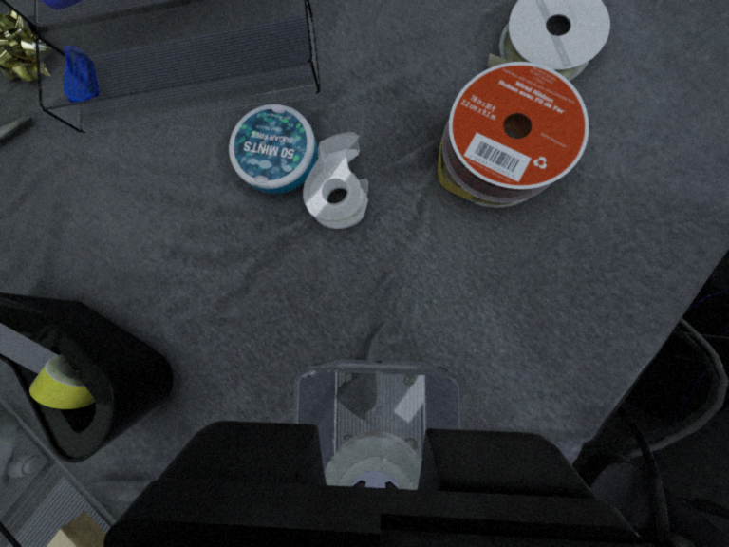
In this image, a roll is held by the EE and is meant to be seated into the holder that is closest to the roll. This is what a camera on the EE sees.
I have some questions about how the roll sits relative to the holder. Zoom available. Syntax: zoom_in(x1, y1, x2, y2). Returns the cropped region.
zoom_in(160, 197, 510, 547)
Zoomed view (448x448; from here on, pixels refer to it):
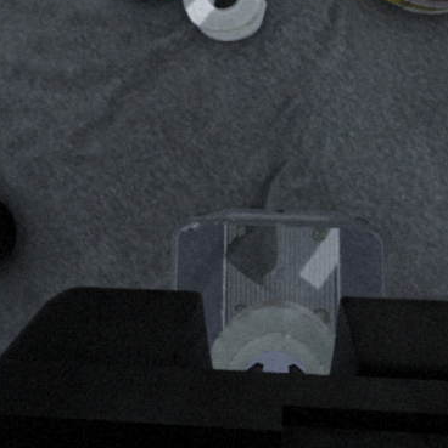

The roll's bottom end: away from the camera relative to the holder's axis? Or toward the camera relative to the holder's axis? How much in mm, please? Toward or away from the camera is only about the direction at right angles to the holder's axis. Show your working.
Leading end at (277, 377), holder at (276, 335)
Gap along the axis ≈ 20.8 mm
Pushed straight in, it lands at (279, 345)
Its miss has a component of 9.9 px away from the camera
Scale that way ≈ 2.36 px/mm
Offset = 9.9 / 2.36 = 4.2 mm
Answer: away, 4.2 mm

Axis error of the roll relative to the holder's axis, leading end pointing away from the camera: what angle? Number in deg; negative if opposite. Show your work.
If it were straight, the roll would be seen about 32° from end-on
It's seen about 16° from end-on
Its back end leans 32 - 16 = 16° toward the camera, so its leading end points away from the camera
Answer: 16

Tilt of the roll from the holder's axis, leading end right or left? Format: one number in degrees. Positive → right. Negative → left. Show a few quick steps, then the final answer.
Leading end at (277, 377)
10 mm back along its center line: (276, 386)
If it were straight, that would be at (276, 395)
The difference has a component of 0.5 px left
At about 2.77 px/mm, that's 0.5 / 2.77 = 0.2 mm
Its back end leans asin(0.2 / 10) = 1° that way, so its leading end points right
Answer: 1
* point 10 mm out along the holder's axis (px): (275, 348)
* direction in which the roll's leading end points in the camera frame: [0.08, 0.37, 0.92]
